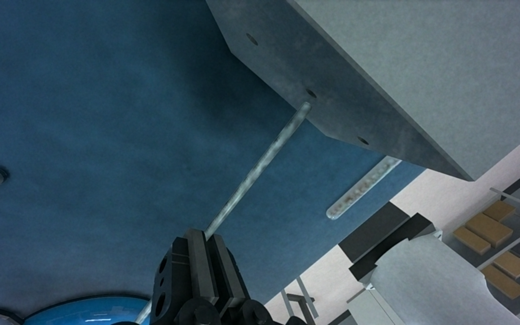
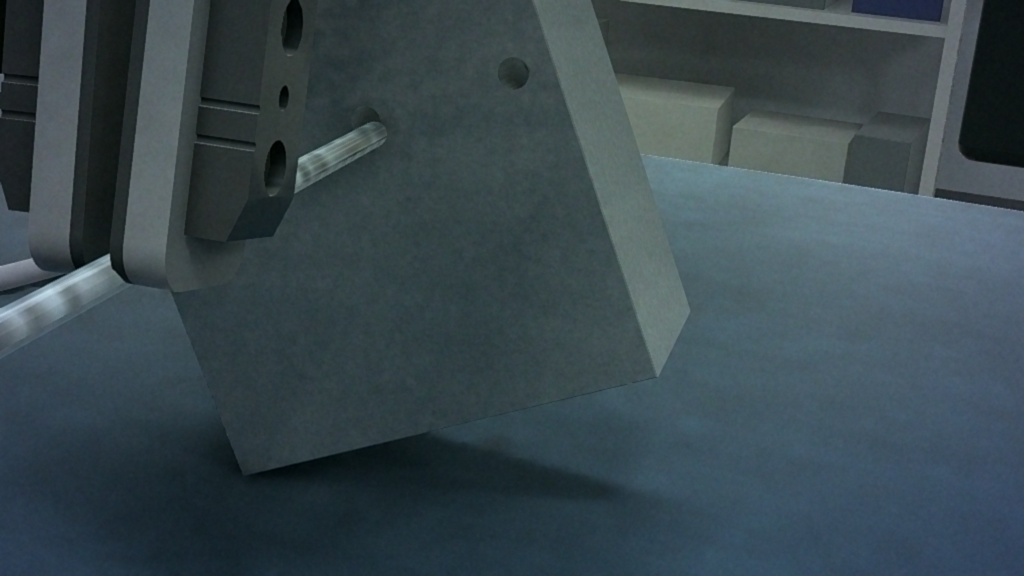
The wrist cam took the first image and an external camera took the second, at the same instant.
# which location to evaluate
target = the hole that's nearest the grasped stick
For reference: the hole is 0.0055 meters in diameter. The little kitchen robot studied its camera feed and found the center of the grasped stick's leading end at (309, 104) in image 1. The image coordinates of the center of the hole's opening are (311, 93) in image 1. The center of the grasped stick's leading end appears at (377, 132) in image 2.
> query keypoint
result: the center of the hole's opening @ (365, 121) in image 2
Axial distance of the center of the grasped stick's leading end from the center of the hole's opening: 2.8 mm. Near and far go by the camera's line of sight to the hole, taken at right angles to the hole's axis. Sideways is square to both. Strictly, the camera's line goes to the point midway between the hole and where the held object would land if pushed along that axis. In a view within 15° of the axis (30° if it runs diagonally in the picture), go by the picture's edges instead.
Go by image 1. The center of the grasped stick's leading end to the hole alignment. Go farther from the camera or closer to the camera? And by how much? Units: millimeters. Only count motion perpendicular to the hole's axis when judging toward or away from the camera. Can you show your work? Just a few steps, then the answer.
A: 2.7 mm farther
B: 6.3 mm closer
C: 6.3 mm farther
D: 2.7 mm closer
Image 1: leading end at (309, 104), hole at (311, 93)
Image 2: leading end at (377, 132), hole at (365, 121)
Let g be the gap along the axis, d the offset away from image 1's camera, and s the offset to the right in image 1
s ≈ 2.2 mm
In image 1 it looks 3.3 mm out along the axis: 0.97 g + 0.24 d = 3.3
In image 2 it looks 2.6 mm across the axis (down is positive): 1.0 d - 0.03 s = 2.6
Solving: g = 2.7 mm, d = 2.7 mm
=> D

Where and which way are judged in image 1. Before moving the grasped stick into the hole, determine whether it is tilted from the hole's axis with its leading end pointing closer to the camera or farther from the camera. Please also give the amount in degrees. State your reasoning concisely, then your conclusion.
If it were straight, the grasped stick would be seen about 79° from end-on
It's seen about 79° from end-on
Its tail end leans 79 - 79 = 0°
=> 0°

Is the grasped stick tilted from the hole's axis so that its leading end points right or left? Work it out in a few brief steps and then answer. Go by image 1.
Leading end at (309, 104)
50 mm back along its center line: (237, 195)
If it were straight, that would be at (234, 193)
The difference has a component of 3.8 px right
At about 2.18 px/mm, that's 3.8 / 2.18 = 1.7 mm
Its tail end leans asin(1.7 / 50) = 2° that way, so its leading end points left
=> Left
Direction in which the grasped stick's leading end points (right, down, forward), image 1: [0.60, -0.77, -0.21]
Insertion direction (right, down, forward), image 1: [0.63, -0.75, -0.21]
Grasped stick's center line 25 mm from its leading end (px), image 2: (326, 159)
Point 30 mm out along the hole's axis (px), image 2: (297, 154)
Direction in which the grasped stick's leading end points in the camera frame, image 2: [0.23, -0.27, 0.93]
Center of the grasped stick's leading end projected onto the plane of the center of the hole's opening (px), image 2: (382, 129)
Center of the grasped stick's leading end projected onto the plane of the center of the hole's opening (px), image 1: (314, 98)
